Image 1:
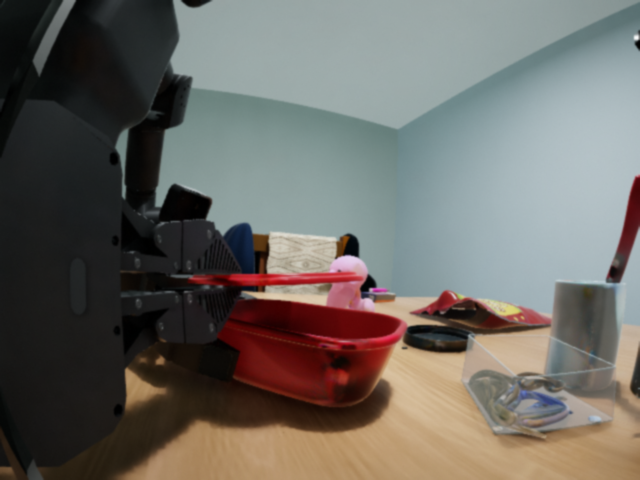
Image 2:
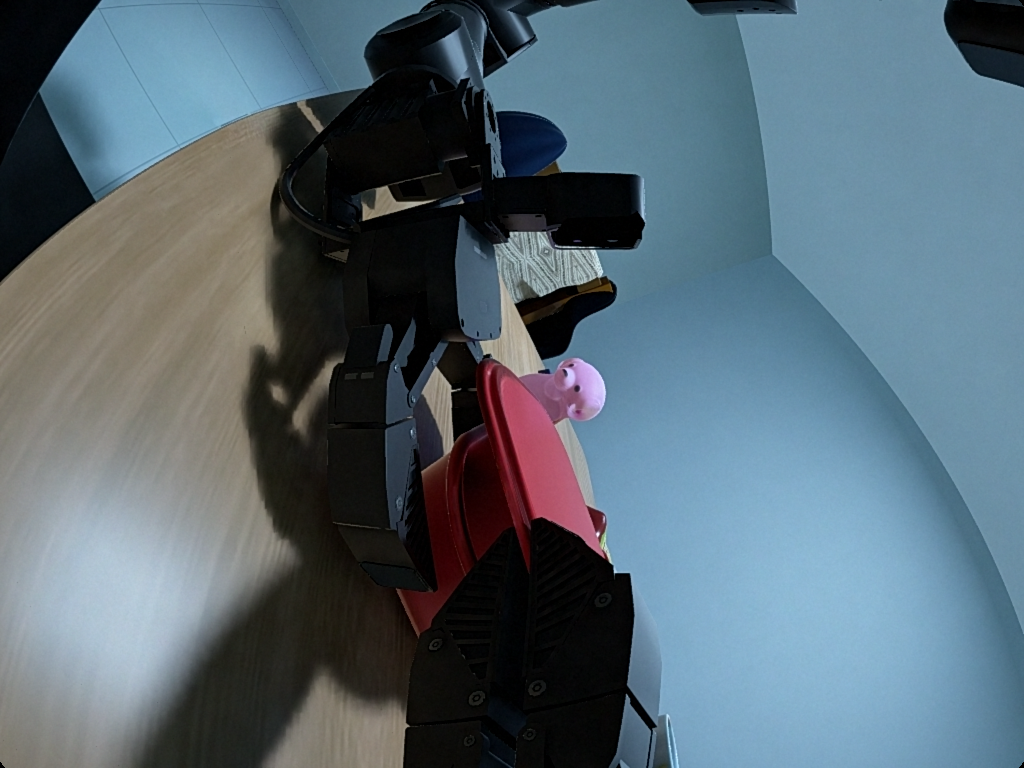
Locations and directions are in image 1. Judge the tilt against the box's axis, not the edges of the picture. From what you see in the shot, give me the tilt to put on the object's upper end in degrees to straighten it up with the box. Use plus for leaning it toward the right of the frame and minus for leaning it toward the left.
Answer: 6°

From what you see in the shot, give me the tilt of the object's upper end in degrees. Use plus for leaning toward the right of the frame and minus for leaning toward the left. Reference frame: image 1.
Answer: -6°

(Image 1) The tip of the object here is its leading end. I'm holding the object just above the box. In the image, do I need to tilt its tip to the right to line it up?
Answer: No

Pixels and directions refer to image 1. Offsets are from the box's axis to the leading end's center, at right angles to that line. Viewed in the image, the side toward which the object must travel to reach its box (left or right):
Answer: Right

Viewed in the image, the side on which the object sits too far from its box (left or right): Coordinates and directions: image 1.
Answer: Left

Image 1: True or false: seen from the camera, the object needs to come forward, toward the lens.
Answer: True

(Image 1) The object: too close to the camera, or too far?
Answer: Too far

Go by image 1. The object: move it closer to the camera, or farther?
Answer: Closer

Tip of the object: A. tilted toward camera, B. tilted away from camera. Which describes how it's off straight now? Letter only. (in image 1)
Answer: A
